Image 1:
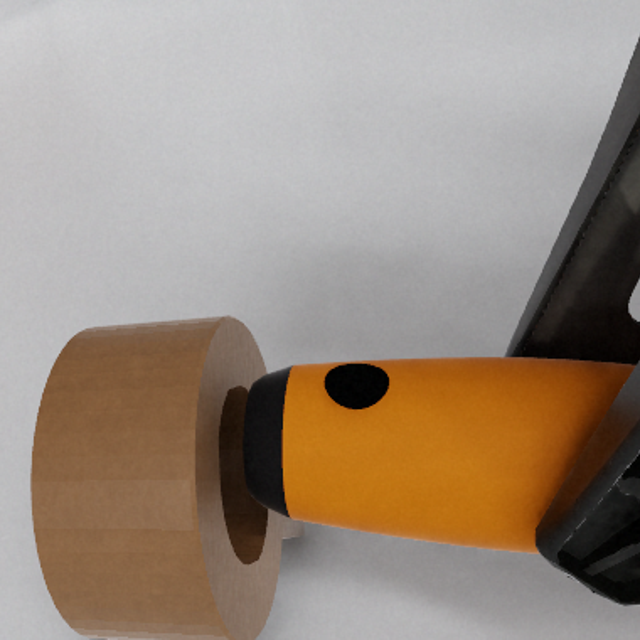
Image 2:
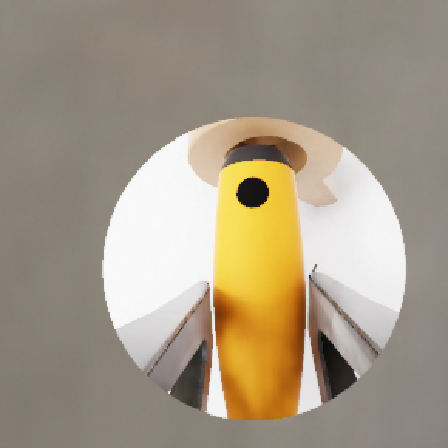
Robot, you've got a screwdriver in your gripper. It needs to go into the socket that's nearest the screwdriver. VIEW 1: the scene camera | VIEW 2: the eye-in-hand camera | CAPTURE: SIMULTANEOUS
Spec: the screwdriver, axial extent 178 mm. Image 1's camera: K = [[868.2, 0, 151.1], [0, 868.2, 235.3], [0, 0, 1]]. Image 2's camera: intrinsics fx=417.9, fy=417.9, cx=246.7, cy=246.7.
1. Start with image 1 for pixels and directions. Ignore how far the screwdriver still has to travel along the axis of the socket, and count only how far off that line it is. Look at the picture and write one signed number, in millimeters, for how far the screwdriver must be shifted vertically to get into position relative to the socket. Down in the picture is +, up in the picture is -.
+5.2 mm
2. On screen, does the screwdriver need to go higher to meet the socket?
No
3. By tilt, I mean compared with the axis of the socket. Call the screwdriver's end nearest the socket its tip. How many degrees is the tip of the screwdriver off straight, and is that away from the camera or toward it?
3.9°, toward the camera
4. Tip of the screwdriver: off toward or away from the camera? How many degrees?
Toward, 3.9°
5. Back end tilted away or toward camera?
away
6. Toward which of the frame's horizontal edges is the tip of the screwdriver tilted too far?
Toward the top edge
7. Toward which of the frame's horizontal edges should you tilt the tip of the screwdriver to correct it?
Toward the bottom edge
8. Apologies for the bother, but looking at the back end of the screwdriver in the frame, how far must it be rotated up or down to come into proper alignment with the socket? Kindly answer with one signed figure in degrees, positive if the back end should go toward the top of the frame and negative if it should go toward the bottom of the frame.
+4.6°
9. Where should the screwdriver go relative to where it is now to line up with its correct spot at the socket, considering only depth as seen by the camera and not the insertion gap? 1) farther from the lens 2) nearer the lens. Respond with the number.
1
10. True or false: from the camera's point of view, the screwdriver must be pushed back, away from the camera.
True
